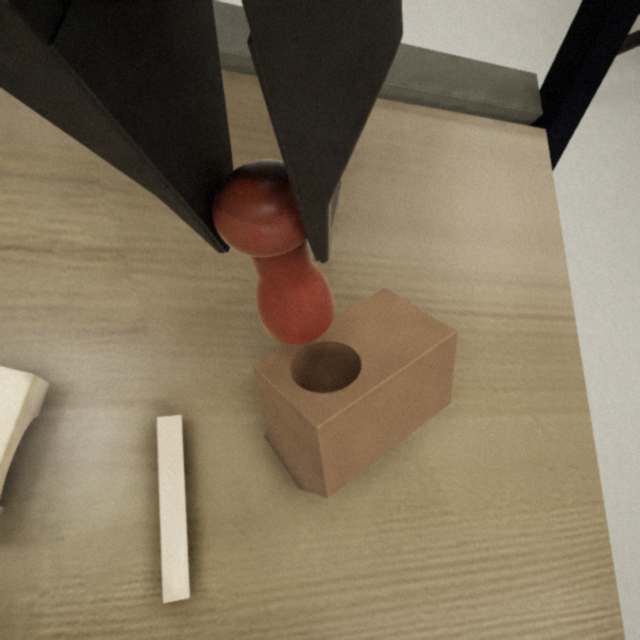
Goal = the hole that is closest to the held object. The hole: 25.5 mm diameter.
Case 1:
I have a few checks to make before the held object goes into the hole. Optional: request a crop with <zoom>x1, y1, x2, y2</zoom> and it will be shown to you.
<zoom>160, 40, 540, 420</zoom>
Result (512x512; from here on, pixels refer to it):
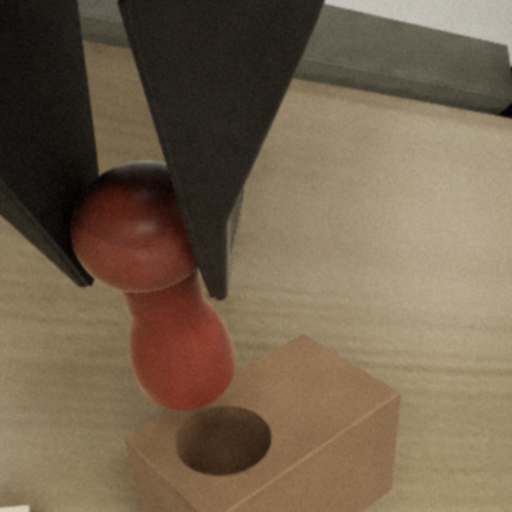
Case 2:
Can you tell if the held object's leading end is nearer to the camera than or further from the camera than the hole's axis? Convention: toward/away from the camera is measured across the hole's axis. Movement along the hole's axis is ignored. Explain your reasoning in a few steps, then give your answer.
Leading end at x=187, y=370, hole at x=223, y=438
Gap along the axis ≈ 22.2 mm
Pushed straight in, it lands at x=197, y=434
Its miss has a component of 8.0 px further from the camera
Scale that way ≈ 2.68 px/mm
Offset = 8.0 / 2.68 = 3.0 mm
Answer: further
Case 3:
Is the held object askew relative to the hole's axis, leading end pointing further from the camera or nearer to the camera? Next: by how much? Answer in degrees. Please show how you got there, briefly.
If it were straight, the held object would be seen about 51° from end-on
It's seen about 38° from end-on
Its back end leans 51 - 38 = 13° nearer to the camera, so its leading end points further from the camera
Answer: further, 13°
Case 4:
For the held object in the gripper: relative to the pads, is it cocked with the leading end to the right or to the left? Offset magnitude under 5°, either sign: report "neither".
neither
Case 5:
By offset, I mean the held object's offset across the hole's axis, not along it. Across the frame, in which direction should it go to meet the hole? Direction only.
right
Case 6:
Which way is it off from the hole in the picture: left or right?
Left
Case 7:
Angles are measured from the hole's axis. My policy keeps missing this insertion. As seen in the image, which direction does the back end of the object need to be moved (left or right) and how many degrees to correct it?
Right, 5 degrees
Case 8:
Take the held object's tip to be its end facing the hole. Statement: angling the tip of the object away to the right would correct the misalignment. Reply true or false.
false
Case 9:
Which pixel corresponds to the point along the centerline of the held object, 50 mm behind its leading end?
x=139, y=214
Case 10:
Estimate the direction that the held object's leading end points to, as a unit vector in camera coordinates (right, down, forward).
[0.14, 0.57, 0.81]
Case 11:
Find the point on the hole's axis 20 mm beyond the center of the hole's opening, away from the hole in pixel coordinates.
x=215, y=381
